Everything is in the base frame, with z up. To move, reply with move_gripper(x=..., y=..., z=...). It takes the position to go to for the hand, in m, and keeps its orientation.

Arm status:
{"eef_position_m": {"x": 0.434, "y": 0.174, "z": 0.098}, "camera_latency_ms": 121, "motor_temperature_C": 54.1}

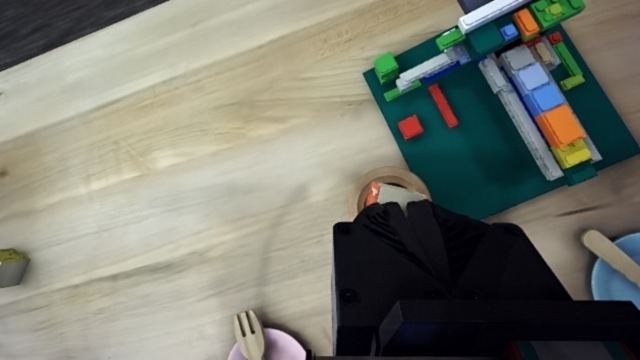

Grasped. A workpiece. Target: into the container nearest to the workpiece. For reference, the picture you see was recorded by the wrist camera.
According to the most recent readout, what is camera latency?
121 ms
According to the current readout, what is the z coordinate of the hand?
0.098
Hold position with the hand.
move_gripper(x=0.434, y=0.174, z=0.098)
